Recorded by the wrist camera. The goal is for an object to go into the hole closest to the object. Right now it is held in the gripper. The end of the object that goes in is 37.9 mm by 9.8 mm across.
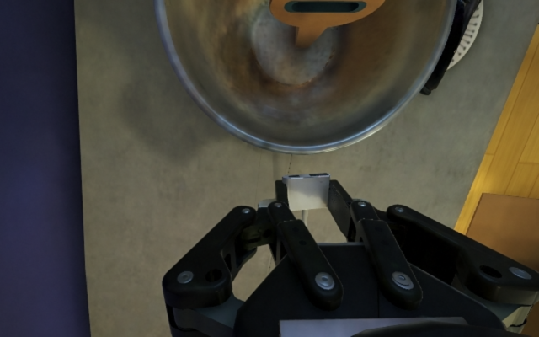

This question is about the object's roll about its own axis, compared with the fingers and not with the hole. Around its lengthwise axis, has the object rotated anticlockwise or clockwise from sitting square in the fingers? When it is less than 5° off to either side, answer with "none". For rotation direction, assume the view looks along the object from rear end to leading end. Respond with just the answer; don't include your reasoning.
Clockwise
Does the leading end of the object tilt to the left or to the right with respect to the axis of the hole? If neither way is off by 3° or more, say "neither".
neither
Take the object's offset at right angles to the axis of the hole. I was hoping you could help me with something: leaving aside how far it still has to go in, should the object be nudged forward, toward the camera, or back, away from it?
forward
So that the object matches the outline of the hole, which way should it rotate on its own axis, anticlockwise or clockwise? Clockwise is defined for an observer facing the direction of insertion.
Anticlockwise
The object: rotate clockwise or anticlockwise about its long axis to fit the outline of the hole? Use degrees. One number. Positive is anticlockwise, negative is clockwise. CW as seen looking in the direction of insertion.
10
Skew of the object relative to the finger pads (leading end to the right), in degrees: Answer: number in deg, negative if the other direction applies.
-1
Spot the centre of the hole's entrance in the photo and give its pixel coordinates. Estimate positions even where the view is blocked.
(324, 7)
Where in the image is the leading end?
(306, 174)
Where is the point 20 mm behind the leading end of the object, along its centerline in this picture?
(305, 199)
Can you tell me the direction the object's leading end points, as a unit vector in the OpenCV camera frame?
[-0.01, -0.97, -0.24]
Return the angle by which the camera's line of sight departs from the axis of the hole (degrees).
68
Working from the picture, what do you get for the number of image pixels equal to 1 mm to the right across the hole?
1.7
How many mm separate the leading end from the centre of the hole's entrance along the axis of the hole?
106.9 mm
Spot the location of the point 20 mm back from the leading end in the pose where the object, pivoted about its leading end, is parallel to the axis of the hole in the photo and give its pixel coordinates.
(305, 199)
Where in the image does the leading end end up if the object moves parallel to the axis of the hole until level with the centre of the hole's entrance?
(313, 11)
